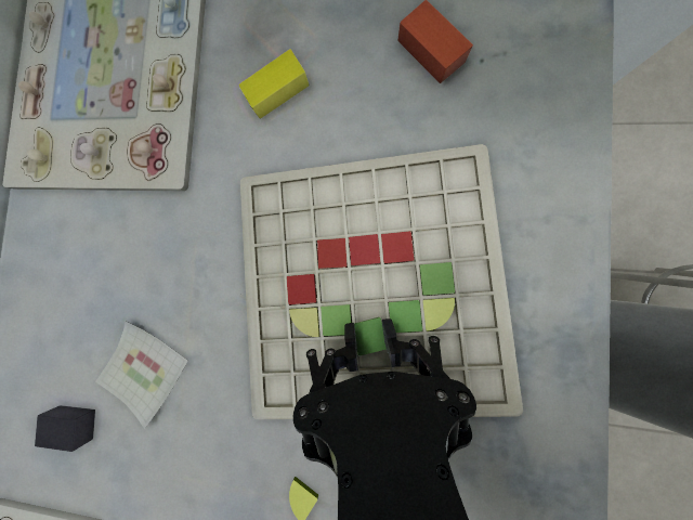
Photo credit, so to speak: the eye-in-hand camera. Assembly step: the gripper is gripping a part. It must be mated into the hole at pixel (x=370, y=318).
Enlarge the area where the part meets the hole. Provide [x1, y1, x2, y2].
[320, 280, 430, 390]
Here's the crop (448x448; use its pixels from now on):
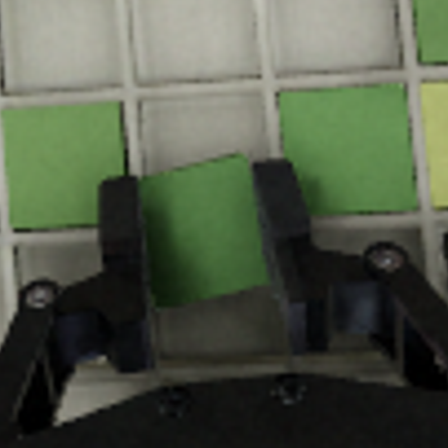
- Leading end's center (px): (200, 227)
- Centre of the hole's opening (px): (205, 159)
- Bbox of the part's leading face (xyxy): [123, 150, 277, 305]
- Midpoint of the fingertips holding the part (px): (199, 210)
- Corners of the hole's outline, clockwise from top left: (136, 100), (263, 91), (275, 220), (147, 226)
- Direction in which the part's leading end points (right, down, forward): [0.05, 0.10, 0.99]
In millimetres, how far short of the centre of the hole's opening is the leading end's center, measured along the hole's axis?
Can't tell exactly when looking along the axis: roughly 0 to 17 mm. A look from the side would settle it.
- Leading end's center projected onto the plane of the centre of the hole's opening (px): (200, 222)
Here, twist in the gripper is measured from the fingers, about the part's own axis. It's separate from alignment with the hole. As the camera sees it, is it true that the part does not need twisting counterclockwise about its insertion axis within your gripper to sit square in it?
Yes
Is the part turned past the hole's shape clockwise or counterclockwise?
counterclockwise
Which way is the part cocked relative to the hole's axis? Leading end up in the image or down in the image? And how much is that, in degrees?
Unclear from this view: probably between 21.0° up and 16.0° down. I'd look again from closer, or from another side.
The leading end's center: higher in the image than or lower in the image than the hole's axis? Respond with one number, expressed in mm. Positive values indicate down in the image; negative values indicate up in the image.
13.2
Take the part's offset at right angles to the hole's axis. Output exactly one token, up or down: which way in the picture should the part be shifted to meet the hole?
up
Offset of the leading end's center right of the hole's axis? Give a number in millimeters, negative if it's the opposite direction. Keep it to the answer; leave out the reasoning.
-1.1
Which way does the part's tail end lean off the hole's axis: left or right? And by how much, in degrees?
Can't tell exactly from this view: probably between 1.0° left and 36.0° right. A closer look or another angle would help.
